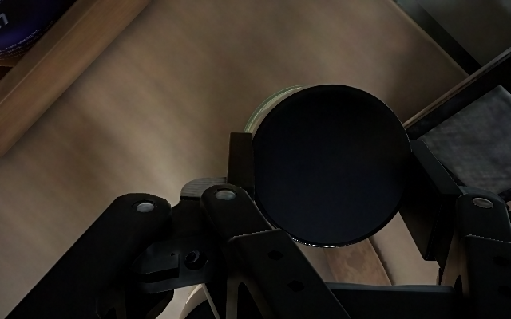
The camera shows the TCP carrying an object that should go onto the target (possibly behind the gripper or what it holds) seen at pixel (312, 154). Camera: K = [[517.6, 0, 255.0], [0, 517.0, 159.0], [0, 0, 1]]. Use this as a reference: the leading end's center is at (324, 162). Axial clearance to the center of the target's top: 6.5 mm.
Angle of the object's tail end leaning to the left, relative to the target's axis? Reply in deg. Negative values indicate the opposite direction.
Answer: 0

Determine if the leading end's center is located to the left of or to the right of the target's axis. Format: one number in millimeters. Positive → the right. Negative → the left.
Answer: 3.1
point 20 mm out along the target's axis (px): (321, 156)
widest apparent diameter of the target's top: 137 px
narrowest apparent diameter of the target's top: 133 px
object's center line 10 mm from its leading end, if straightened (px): (329, 164)
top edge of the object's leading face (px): (326, 83)

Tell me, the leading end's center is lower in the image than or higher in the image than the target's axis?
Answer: lower
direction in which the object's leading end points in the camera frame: [-0.03, -0.14, 0.99]
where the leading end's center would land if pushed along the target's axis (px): (321, 161)

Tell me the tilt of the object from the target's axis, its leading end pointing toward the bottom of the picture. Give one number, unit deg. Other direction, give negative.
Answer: -5

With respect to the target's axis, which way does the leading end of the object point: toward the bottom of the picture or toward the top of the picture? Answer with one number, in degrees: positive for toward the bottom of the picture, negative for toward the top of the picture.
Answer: -5
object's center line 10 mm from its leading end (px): (329, 167)
